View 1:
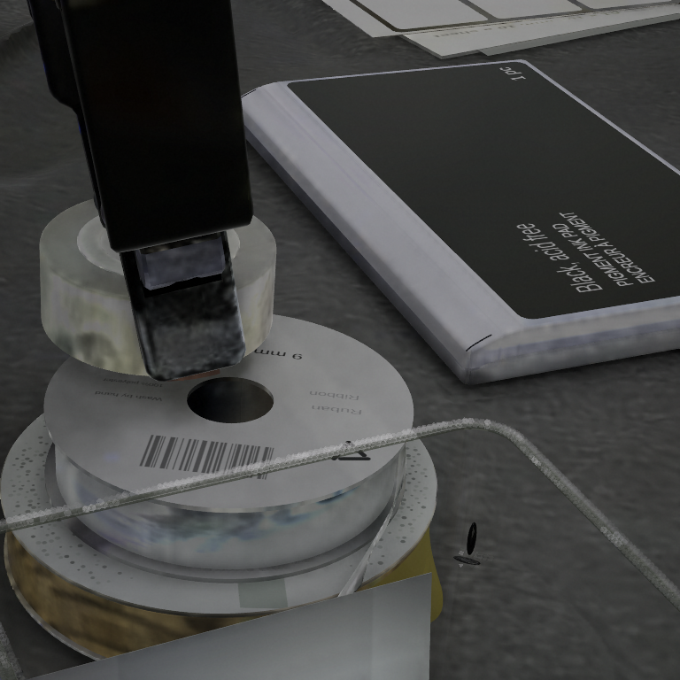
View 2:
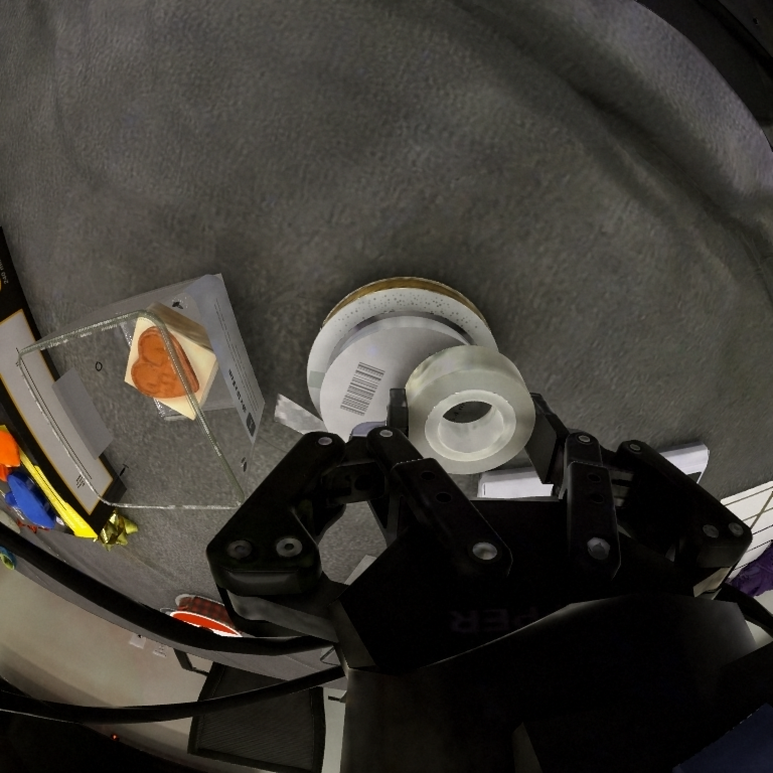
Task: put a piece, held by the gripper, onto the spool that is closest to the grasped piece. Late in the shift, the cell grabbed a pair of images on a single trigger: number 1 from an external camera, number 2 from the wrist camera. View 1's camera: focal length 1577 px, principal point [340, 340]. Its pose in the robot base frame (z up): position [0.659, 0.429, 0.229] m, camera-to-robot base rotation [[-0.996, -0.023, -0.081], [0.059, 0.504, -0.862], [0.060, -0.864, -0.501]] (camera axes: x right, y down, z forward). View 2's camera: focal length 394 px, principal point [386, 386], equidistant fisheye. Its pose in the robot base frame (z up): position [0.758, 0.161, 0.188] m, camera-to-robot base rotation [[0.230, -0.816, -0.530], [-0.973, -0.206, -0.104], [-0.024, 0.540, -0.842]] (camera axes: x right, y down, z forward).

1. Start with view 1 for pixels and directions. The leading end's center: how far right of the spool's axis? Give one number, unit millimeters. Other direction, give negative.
-16.6

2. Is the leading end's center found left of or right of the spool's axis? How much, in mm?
16.6 mm left

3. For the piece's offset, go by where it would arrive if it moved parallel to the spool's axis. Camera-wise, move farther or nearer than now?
Nearer

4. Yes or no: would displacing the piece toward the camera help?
Yes

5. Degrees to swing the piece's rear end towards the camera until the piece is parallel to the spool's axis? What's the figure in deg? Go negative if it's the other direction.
0

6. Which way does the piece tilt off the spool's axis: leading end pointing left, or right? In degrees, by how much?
1 degree left
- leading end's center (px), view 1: [158, 318]
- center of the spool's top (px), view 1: [230, 399]
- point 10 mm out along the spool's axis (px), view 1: [231, 360]
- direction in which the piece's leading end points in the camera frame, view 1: [-0.07, 0.86, 0.50]
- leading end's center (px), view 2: [462, 399]
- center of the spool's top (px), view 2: [407, 408]
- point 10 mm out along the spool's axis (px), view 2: [408, 421]
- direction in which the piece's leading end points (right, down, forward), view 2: [0.03, -0.55, 0.84]
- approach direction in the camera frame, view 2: [0.02, -0.54, 0.84]
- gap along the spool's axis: 9.1 mm
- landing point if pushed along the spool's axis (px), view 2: [459, 388]
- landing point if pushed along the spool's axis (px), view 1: [158, 352]

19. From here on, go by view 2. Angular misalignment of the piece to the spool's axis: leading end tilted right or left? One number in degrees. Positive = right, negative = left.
1

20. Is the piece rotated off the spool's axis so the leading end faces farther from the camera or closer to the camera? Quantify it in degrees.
0 degrees
